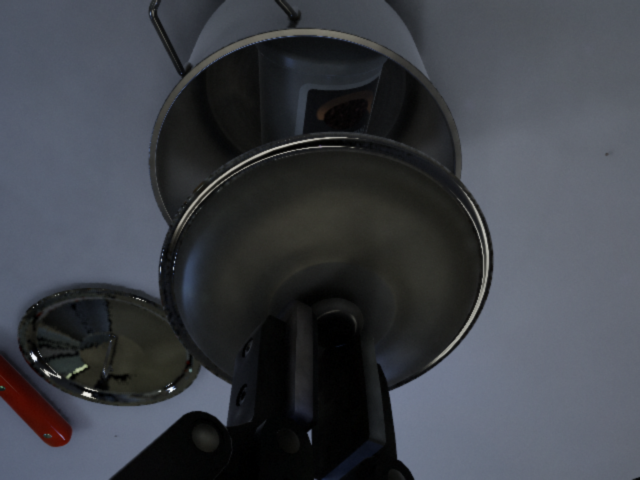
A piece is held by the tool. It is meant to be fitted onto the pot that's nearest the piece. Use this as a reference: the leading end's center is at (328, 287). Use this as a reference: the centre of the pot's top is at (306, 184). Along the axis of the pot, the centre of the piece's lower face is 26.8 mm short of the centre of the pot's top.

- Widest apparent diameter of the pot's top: 312 px
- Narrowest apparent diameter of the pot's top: 265 px
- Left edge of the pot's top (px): (150, 187)
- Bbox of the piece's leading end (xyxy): [158, 132, 492, 402]
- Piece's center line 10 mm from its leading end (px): (331, 310)
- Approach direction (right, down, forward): [-0.02, -0.63, 0.78]
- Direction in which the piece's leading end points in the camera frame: [-0.07, -0.54, 0.84]
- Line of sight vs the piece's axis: 38°
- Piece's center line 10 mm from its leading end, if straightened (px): (329, 313)
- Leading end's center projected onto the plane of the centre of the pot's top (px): (326, 230)
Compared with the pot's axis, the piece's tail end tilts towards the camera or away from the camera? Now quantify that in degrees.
6° towards
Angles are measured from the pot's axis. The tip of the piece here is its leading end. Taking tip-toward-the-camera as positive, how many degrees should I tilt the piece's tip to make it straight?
6 degrees
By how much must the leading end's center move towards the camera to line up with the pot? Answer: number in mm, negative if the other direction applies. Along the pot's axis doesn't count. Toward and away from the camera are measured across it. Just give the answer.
18
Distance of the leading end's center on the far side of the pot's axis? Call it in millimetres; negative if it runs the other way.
18
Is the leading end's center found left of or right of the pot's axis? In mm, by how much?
6 mm right
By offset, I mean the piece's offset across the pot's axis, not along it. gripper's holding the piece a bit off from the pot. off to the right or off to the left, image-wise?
to the right
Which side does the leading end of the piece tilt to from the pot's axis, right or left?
Left
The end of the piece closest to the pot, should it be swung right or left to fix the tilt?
It should be swung right.
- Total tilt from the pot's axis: 7°
